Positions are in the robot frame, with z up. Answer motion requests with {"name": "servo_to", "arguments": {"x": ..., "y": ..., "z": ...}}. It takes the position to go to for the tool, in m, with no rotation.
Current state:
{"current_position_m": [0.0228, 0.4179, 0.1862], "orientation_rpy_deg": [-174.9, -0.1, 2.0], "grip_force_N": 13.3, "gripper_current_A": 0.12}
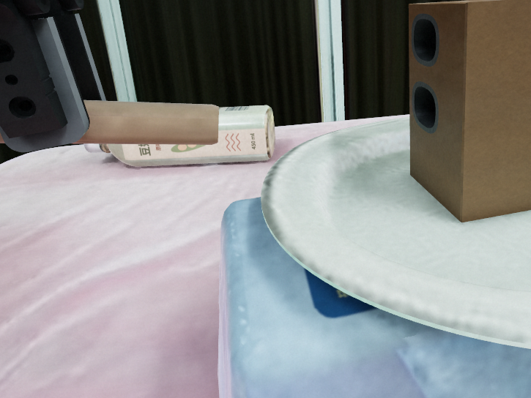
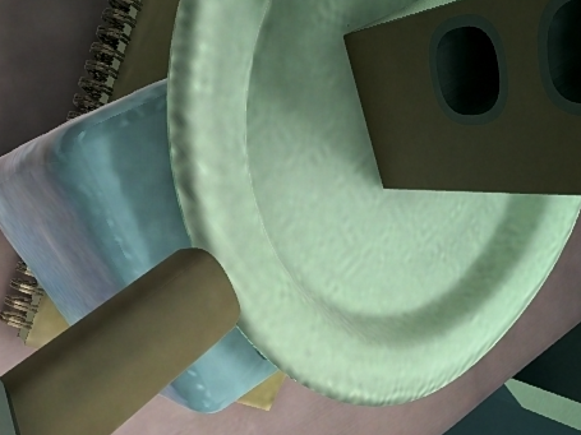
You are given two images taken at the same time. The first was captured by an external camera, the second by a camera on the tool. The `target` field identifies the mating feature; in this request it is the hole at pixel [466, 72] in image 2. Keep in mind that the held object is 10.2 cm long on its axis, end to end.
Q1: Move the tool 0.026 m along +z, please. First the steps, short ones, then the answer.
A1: Now at [0.0228, 0.4179, 0.1862]
Move by [0.0000, 0.0000, 0.0260]
x: 0.0228 + 0.0000 = 0.0228
y: 0.4179 + 0.0000 = 0.4179
z: 0.1862 + 0.0260 = 0.2122
Answer: {"name": "servo_to", "arguments": {"x": 0.0228, "y": 0.4179, "z": 0.2122}}
